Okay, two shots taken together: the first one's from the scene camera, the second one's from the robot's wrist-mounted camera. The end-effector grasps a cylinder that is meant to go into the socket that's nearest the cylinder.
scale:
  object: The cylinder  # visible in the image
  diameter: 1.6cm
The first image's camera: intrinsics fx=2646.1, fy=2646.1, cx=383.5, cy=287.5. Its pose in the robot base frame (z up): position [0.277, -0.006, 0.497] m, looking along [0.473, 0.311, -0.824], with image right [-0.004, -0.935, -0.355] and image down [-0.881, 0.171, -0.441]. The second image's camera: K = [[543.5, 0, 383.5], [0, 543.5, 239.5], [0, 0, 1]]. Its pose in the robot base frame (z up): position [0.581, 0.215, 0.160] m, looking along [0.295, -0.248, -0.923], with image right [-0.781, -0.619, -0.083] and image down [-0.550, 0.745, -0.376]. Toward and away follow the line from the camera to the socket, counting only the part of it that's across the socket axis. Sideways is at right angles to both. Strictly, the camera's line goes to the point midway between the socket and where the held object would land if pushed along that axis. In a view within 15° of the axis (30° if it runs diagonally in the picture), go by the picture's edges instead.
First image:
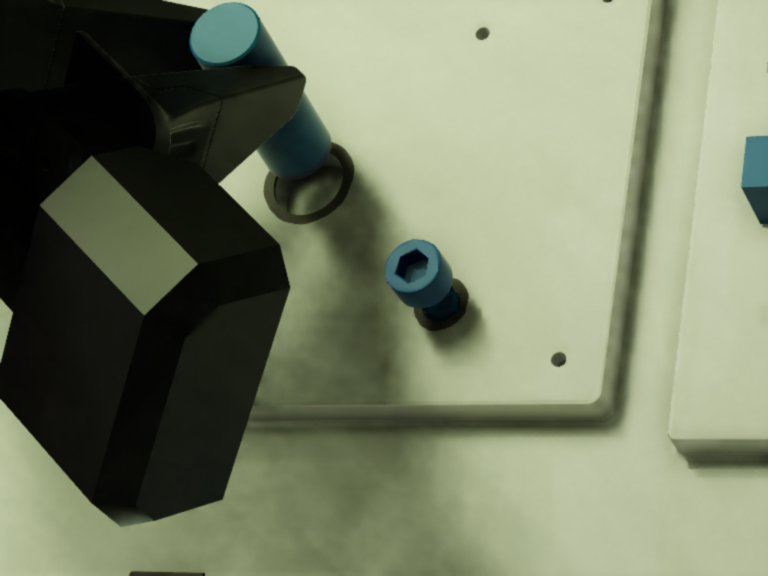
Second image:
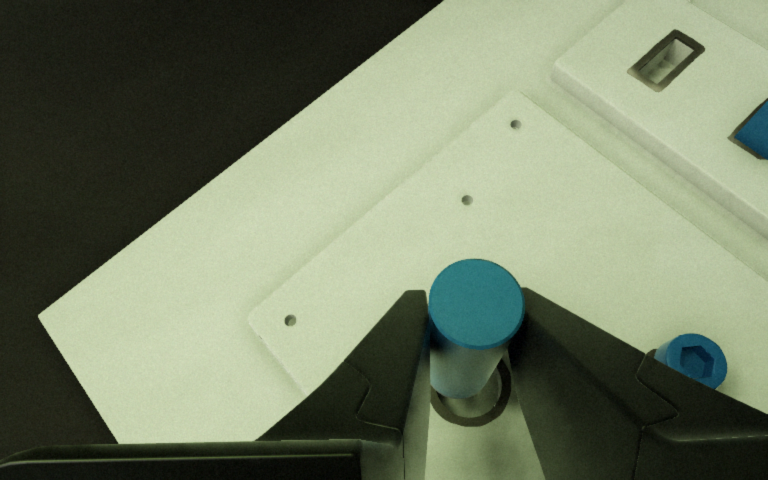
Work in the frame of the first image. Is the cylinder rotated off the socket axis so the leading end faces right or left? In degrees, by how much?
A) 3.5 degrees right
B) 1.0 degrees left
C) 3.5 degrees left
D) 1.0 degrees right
C
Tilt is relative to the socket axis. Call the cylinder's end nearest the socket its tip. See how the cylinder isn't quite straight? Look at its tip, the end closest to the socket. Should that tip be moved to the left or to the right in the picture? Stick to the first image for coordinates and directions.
Right
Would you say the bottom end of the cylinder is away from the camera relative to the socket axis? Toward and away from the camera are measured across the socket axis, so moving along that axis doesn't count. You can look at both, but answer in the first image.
Yes
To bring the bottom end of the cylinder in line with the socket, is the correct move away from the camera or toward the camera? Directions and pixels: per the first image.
Toward
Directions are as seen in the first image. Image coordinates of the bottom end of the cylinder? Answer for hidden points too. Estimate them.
(298, 150)
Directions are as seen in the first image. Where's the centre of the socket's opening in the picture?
(308, 181)
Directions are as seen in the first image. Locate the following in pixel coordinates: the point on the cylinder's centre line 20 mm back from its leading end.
(269, 104)
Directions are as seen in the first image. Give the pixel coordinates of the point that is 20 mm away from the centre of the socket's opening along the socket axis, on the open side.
(274, 139)
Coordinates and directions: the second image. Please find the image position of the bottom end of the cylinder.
(456, 366)
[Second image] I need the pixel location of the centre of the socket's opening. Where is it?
(468, 382)
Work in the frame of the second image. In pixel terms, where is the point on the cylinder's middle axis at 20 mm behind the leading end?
(463, 345)
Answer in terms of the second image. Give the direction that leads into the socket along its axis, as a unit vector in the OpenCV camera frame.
[0.08, 0.38, 0.92]
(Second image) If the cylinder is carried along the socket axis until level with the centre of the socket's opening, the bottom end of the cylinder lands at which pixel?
(455, 370)
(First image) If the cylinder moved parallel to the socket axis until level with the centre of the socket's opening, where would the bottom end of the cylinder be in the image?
(310, 165)
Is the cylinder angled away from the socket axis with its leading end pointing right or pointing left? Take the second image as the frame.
Left
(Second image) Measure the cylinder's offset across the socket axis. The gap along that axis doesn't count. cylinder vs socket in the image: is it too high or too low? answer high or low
high
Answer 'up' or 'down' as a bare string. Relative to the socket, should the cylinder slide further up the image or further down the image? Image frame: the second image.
down
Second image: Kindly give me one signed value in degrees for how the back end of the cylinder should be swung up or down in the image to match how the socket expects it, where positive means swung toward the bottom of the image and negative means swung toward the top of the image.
+3.4°
